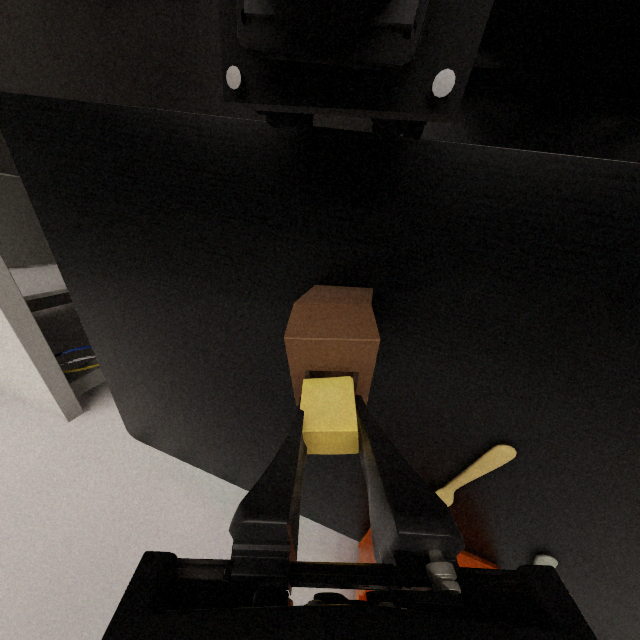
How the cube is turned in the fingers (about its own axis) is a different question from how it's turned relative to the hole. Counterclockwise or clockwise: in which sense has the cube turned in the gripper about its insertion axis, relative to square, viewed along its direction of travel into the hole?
Counterclockwise
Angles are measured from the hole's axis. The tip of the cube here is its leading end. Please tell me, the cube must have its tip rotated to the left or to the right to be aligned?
To the right.
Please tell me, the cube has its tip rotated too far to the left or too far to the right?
Too far to the left.
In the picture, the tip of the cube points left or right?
left
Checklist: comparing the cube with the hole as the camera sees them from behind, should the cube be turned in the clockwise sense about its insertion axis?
Yes
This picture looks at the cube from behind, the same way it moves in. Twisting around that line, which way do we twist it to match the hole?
Clockwise.
